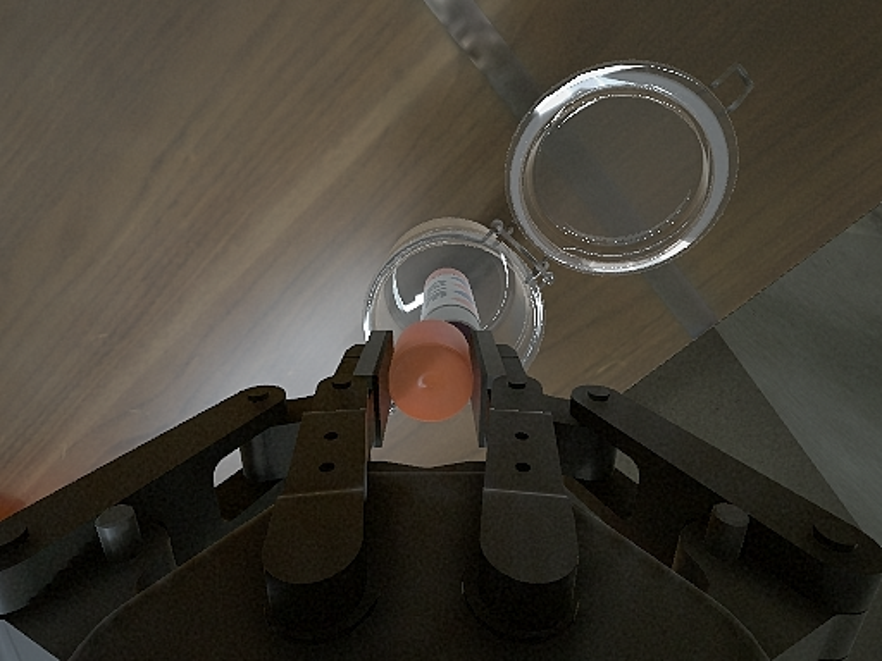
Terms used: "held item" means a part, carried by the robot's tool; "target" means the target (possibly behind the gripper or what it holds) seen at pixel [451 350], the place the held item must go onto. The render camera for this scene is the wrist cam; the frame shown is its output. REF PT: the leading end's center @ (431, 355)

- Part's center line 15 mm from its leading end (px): (431, 372)
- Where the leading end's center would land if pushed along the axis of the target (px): (432, 344)
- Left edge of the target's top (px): (419, 351)

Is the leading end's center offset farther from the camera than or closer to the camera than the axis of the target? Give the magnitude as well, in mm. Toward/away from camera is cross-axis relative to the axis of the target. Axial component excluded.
2.8 mm closer

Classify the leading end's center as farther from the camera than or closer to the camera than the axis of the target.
Closer
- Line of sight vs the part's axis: 22°
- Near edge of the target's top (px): (451, 318)
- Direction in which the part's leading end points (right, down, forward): [-0.01, -0.32, 0.95]
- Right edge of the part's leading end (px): (469, 354)
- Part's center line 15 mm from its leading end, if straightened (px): (431, 372)
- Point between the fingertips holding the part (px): (431, 364)

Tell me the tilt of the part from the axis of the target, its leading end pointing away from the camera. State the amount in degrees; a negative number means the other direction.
0
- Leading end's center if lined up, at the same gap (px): (452, 361)
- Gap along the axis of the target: 11.6 mm

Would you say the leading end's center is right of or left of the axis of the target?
Left

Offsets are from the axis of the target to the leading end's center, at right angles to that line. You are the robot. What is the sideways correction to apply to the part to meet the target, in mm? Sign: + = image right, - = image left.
+7.5 mm
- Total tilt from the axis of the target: 0°
